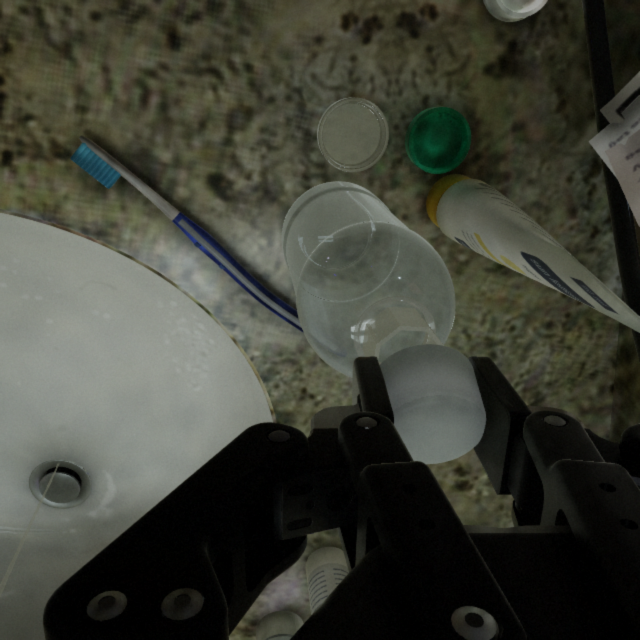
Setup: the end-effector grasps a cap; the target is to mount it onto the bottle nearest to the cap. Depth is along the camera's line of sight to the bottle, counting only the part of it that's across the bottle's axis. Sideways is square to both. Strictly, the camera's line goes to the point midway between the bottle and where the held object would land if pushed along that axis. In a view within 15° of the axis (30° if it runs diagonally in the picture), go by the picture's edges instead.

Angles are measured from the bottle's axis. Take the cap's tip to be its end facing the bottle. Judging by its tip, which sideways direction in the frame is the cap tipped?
Right
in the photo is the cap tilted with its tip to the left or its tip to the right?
right
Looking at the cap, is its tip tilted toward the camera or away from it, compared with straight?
toward
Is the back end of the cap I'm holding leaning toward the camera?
No.
